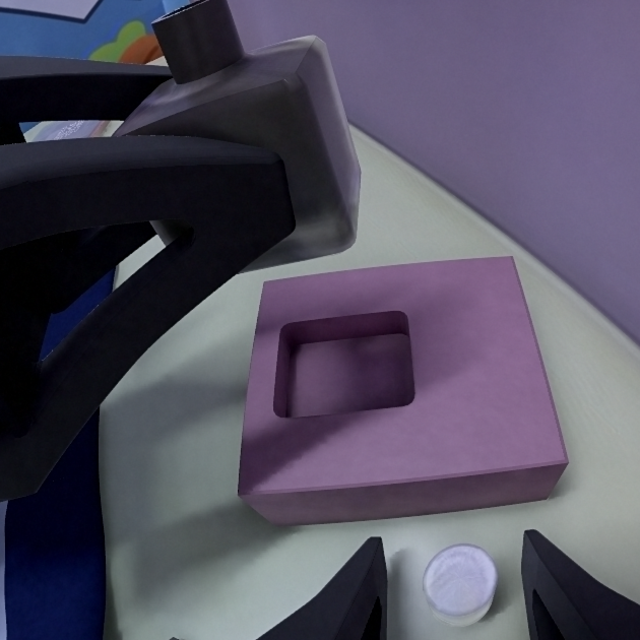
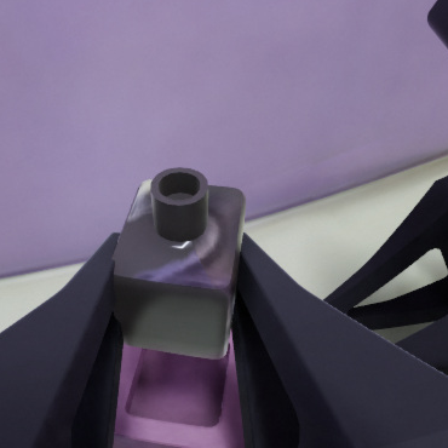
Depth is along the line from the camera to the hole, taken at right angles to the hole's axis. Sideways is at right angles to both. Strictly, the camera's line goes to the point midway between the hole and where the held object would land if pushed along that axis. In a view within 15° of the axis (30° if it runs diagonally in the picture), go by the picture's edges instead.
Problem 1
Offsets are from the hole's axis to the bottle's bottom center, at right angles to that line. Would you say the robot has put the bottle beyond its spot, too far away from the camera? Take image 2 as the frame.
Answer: No
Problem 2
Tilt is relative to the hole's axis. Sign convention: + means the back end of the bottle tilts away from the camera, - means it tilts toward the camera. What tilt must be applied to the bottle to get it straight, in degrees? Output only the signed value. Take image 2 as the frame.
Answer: +4
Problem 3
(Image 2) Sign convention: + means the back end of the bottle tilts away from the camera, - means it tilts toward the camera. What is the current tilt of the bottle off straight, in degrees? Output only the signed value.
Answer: -4
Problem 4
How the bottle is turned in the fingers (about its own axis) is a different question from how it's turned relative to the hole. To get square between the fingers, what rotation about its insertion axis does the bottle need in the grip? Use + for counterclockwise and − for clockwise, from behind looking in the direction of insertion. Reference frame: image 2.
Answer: 12°
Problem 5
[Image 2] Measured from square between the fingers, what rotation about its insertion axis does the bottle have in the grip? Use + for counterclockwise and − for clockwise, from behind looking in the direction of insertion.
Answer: -12°
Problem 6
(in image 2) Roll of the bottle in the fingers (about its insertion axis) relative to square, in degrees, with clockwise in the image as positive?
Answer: 12°
